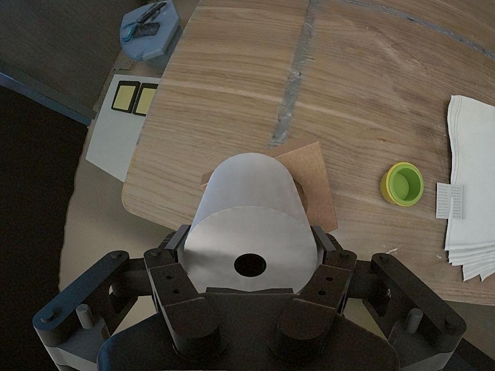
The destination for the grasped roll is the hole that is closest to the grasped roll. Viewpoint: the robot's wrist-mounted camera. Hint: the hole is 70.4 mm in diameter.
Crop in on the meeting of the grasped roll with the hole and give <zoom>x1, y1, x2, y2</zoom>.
<zoom>150, 101, 420, 371</zoom>
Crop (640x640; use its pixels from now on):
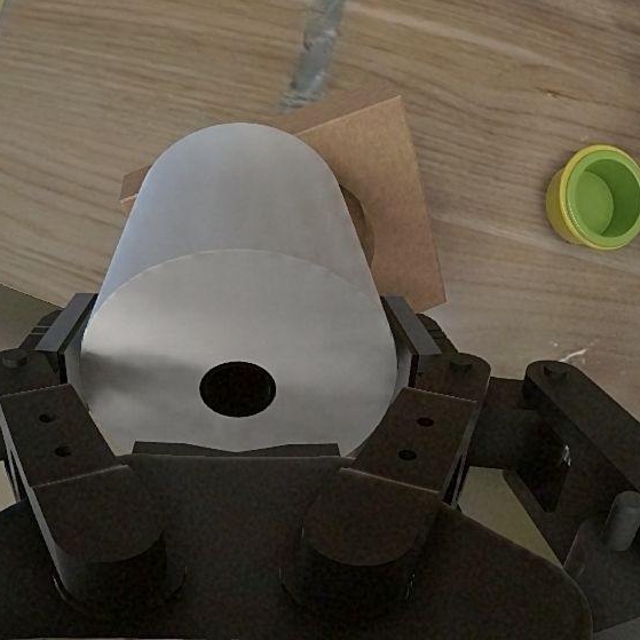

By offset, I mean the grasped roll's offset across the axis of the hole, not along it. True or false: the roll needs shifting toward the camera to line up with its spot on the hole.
False

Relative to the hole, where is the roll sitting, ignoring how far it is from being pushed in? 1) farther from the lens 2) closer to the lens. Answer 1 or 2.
2

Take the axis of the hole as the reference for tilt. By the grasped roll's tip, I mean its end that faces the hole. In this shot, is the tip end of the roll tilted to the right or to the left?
It's tilted to the right.
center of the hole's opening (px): (291, 256)
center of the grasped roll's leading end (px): (240, 223)
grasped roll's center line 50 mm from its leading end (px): (239, 309)
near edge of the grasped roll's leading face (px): (207, 127)
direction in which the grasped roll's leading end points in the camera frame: [0.02, -0.41, 0.91]
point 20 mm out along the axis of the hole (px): (301, 282)
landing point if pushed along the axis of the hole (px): (231, 190)
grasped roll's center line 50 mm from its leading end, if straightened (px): (261, 309)
